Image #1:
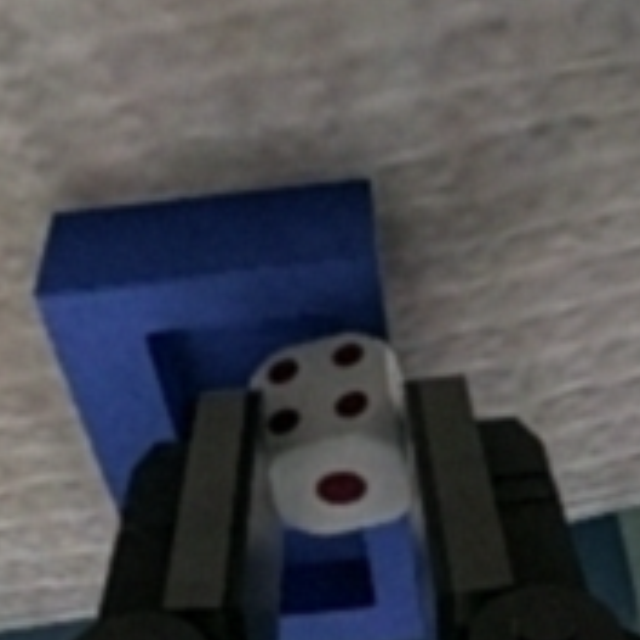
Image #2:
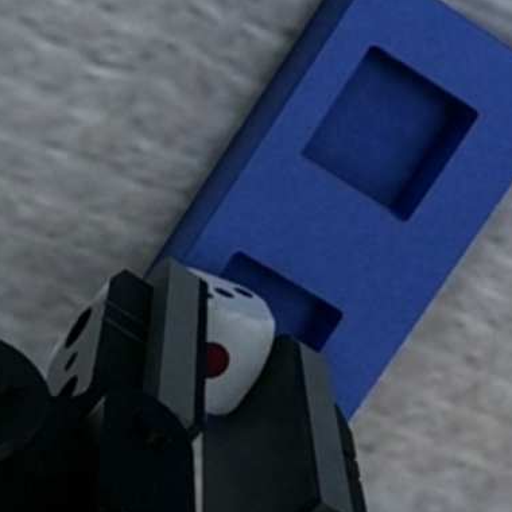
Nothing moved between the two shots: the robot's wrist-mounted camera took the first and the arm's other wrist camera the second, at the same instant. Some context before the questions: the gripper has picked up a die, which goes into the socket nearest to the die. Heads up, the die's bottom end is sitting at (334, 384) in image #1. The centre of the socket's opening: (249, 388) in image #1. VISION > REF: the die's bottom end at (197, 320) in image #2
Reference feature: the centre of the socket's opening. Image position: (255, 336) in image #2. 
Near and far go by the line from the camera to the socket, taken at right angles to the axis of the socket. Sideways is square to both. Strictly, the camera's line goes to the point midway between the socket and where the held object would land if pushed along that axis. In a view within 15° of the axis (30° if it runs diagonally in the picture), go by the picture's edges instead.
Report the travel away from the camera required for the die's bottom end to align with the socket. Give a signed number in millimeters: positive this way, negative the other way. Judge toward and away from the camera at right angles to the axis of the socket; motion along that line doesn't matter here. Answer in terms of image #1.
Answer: 3.3
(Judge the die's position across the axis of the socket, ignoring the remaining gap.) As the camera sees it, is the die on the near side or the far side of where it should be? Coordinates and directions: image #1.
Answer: the near side
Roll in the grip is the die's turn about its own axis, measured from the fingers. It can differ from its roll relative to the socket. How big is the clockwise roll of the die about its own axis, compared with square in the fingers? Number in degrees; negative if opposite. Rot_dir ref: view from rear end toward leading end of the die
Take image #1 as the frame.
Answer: -13
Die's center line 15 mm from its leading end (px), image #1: (340, 481)
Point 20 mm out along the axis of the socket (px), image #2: (280, 387)
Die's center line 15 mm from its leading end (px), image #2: (209, 357)
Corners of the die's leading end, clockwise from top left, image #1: (248, 354), (381, 320), (416, 412), (292, 442)
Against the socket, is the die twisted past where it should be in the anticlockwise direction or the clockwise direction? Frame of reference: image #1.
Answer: anticlockwise
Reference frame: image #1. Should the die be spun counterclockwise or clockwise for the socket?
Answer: Clockwise
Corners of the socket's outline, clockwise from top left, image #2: (236, 248), (345, 313), (273, 420), (164, 358)
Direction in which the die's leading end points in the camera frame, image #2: [-0.09, -0.20, 0.98]
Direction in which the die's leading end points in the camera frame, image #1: [-0.09, -0.62, 0.78]
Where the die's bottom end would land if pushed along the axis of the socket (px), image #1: (334, 368)
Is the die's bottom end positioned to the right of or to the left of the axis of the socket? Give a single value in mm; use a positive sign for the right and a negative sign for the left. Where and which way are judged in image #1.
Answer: 10.3
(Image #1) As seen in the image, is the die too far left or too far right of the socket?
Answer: Too far right
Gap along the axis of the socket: 2.8 mm
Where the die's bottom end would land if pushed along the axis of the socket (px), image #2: (195, 314)
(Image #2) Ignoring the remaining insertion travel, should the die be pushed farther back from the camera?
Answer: Yes.
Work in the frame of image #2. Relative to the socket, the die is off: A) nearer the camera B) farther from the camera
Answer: A
